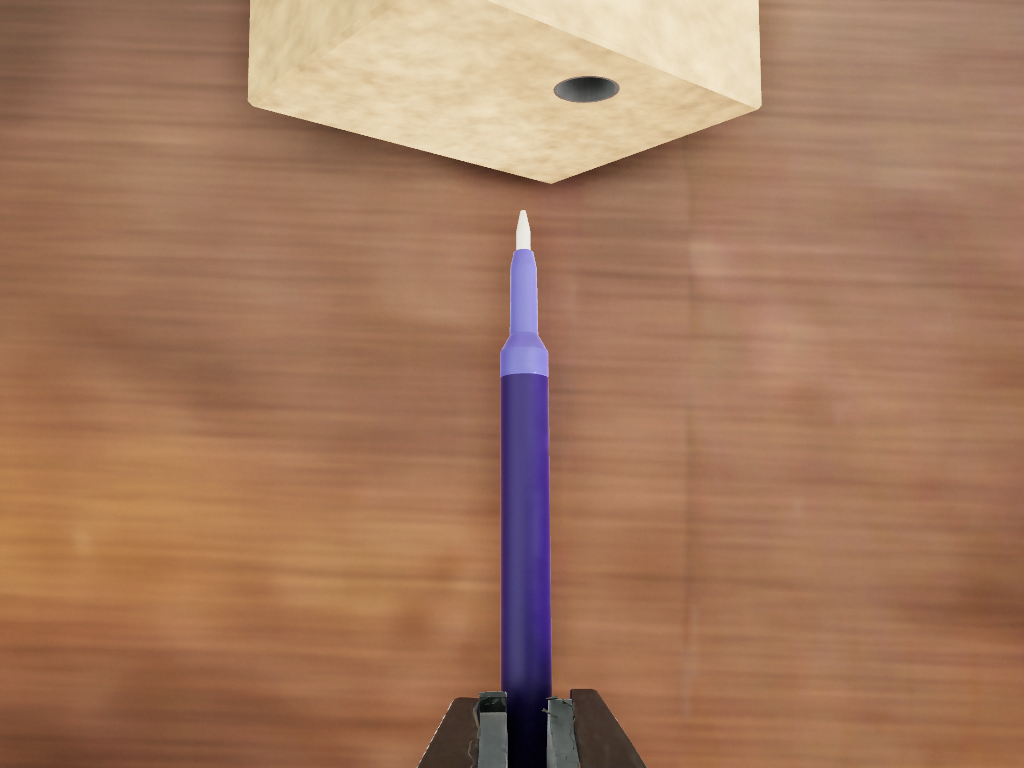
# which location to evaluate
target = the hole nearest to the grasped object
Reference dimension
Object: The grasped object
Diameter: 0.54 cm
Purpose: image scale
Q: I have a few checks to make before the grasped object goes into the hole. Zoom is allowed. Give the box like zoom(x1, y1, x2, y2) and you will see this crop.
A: zoom(340, 0, 810, 470)
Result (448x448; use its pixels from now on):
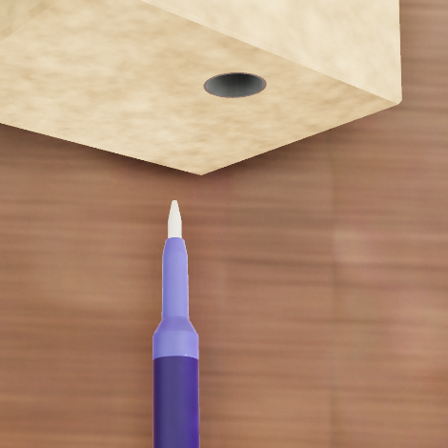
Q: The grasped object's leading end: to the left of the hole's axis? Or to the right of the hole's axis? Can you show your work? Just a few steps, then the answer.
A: Leading end at (174, 201), hole at (234, 85)
Gap along the axis ≈ 15.6 mm
Pushed straight in, it lands at (174, 77)
Its miss has a component of 60.8 px left
Scale that way ≈ 8.02 px/mm
Offset = 60.8 / 8.02 = 7.6 mm
Answer: left
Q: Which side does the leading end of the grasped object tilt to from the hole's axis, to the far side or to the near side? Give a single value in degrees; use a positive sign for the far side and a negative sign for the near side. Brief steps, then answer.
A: If it were straight, the grasped object would be seen about 74° from end-on
It's seen about 67° from end-on
Its back end leans 74 - 67 = 7° to the near side, so its leading end points to the far side
Answer: 7
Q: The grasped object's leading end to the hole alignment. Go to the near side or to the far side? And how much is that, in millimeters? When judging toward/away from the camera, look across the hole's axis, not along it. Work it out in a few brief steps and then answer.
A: Leading end at (174, 201), hole at (234, 85)
Gap along the axis ≈ 15.6 mm
Pushed straight in, it lands at (174, 77)
Its miss has a component of 9.3 px to the near side
Scale that way ≈ 3.29 px/mm
Offset = 9.3 / 3.29 = 2.8 mm
Answer: far side, 2.8 mm
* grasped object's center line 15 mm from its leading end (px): (175, 319)
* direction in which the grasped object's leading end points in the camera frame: [0.00, -0.97, 0.22]
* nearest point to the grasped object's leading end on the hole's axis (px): (236, 206)
